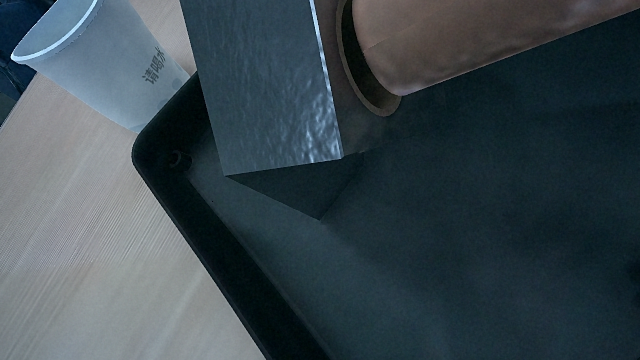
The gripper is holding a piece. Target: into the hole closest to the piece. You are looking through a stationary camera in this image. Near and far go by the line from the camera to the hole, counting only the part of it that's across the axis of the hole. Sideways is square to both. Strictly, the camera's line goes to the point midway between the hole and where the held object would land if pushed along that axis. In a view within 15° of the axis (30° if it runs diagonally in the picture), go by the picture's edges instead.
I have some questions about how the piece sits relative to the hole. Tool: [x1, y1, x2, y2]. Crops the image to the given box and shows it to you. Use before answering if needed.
[260, 0, 440, 180]
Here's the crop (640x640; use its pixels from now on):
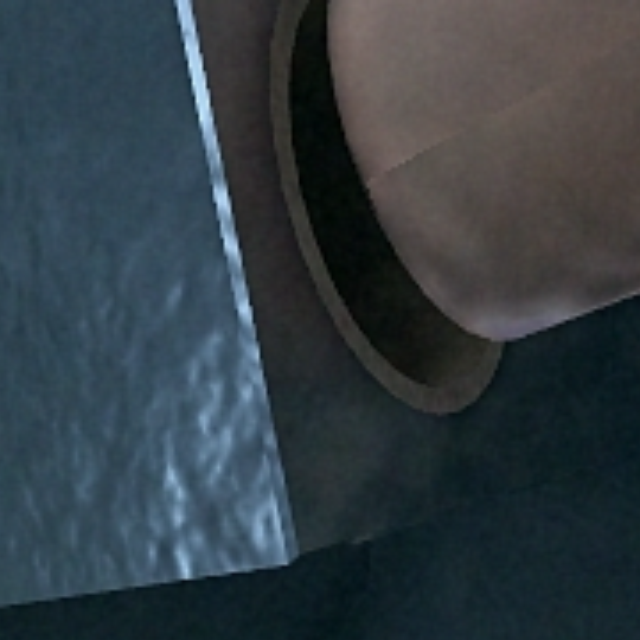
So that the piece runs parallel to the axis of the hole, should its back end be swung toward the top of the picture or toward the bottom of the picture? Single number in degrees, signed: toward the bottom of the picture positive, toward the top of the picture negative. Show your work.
Leading end at (440, 148)
10 mm back along its center line: (578, 75)
If it were straight, that would be at (580, 88)
The difference has a component of 13.7 px toward the top of the picture
At about 16.88 px/mm, that's 13.7 / 16.88 = 0.8 mm
Its back end leans asin(0.8 / 10) = 5° that way, so its leading end points toward the bottom of the picture
Final answer: 5
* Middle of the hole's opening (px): (409, 189)
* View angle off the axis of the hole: 64 degrees
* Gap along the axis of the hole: 3.5 mm
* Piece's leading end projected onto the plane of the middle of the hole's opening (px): (396, 166)
